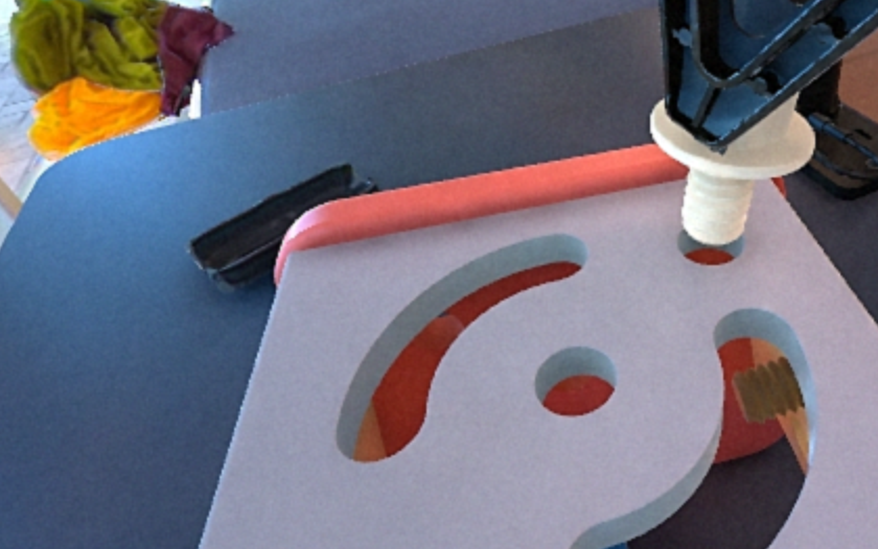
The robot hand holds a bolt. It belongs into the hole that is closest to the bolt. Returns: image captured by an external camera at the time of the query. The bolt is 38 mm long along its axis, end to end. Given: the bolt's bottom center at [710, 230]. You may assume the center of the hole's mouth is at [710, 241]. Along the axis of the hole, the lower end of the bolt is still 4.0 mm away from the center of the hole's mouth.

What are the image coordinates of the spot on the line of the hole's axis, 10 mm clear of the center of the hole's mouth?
[711, 208]

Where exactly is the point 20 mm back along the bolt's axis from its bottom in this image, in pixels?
[726, 155]

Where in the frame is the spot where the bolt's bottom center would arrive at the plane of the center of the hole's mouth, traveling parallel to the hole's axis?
[710, 243]

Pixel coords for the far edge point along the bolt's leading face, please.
[710, 213]

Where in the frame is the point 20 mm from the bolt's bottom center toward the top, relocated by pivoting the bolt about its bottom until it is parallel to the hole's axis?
[712, 157]

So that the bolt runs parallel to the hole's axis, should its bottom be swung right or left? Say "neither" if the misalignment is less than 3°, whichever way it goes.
right

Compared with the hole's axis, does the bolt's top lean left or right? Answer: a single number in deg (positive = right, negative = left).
8
